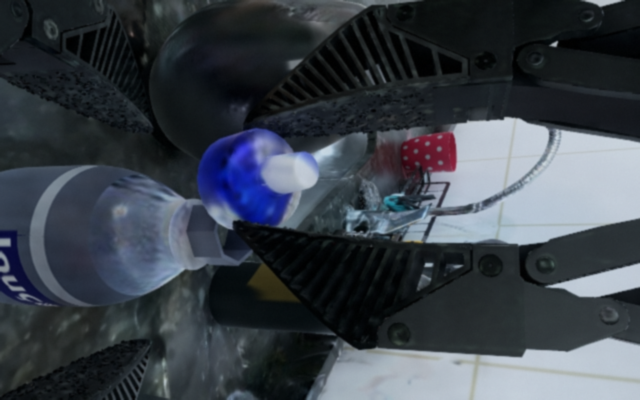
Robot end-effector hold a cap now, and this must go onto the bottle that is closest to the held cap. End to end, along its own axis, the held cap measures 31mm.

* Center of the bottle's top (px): (237, 229)
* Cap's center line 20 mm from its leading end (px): (280, 175)
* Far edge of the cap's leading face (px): (272, 183)
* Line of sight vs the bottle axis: 53°
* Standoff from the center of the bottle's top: 8.0 mm
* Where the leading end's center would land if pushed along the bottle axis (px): (217, 185)
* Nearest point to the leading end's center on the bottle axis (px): (256, 229)
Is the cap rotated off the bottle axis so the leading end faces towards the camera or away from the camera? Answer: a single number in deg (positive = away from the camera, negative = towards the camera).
15
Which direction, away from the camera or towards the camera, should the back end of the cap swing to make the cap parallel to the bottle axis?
Away
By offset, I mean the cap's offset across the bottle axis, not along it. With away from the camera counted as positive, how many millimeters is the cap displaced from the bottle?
-9.9 mm
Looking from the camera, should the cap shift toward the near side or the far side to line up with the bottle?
Far side
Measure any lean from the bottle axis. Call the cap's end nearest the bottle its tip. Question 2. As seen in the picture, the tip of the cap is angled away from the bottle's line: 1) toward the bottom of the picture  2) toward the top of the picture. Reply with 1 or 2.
1
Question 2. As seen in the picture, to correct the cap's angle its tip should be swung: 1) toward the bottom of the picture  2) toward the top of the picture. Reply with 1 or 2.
2
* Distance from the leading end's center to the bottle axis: 18.1 mm
